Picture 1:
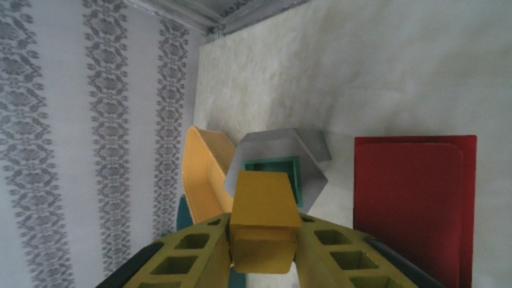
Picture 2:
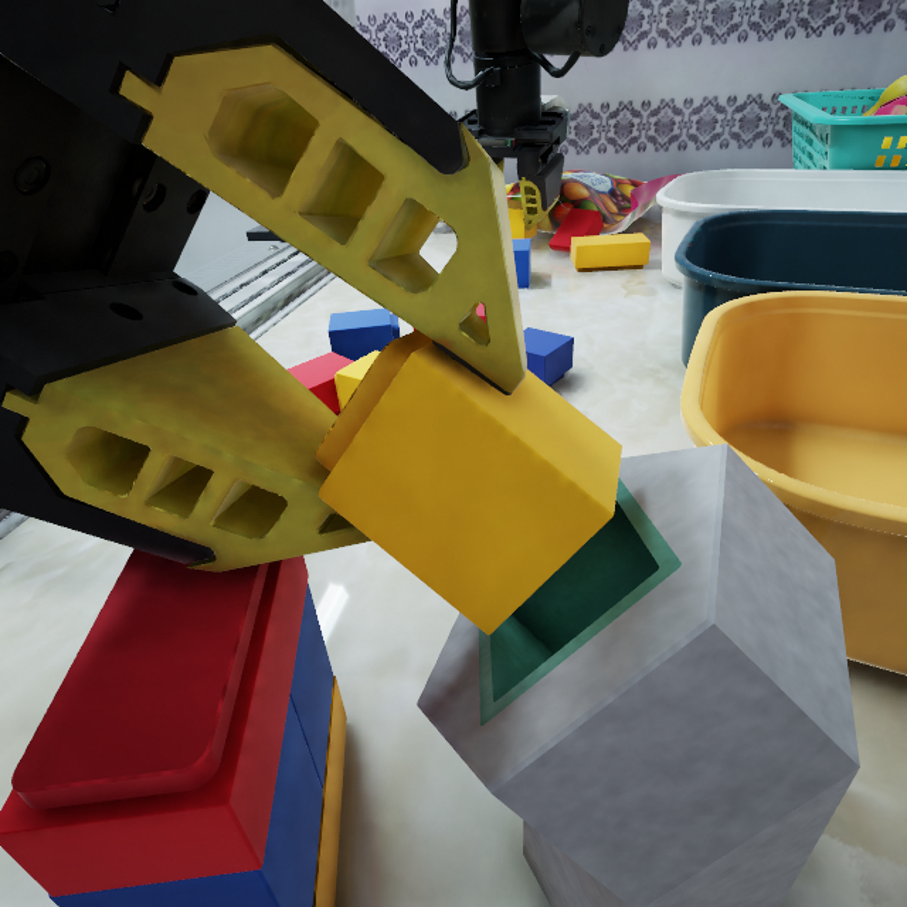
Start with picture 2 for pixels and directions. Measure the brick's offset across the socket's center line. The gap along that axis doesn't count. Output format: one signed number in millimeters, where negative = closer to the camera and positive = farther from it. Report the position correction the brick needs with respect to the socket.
2.4

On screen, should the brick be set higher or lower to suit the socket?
lower

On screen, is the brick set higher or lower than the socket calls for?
higher

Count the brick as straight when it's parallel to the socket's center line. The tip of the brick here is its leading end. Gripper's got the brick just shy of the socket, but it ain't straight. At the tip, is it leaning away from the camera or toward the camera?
Toward

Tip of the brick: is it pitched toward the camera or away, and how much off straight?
Toward, 11.7°
